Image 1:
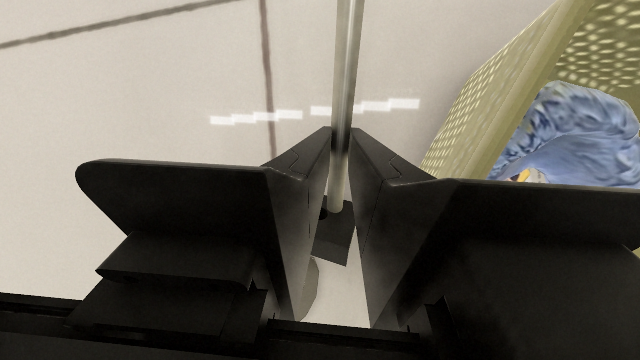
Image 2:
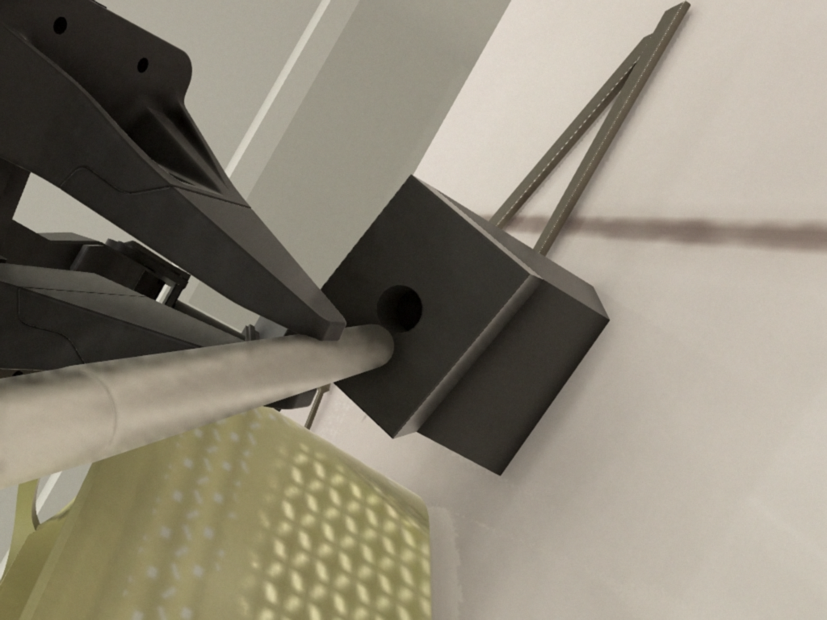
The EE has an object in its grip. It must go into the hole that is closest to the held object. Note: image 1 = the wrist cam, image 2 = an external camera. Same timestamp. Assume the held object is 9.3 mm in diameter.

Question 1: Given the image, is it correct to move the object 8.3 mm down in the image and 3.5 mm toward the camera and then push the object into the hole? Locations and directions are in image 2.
No. That move goes the wrong way. Tilt the object's rear end 2.9 degrees up in the image and 5.7 degrees away from the camera, pivoting on its leading end. Shift the object 8.3 mm up in the image and 3.5 mm toward the camera. Then push it straight in.
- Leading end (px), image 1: [334, 208]
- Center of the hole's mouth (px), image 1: [319, 213]
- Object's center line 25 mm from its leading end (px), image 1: [337, 171]
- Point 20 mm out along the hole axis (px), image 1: [319, 188]
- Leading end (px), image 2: [374, 345]
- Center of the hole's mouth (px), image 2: [399, 308]
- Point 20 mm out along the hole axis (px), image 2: [368, 305]
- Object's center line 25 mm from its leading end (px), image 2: [341, 353]
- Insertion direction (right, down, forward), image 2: [0.30, 0.04, 0.95]
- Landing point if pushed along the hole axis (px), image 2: [382, 345]
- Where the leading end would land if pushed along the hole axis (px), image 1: [333, 214]
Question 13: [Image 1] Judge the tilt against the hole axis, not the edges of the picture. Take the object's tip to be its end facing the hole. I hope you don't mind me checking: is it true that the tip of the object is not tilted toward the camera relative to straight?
No
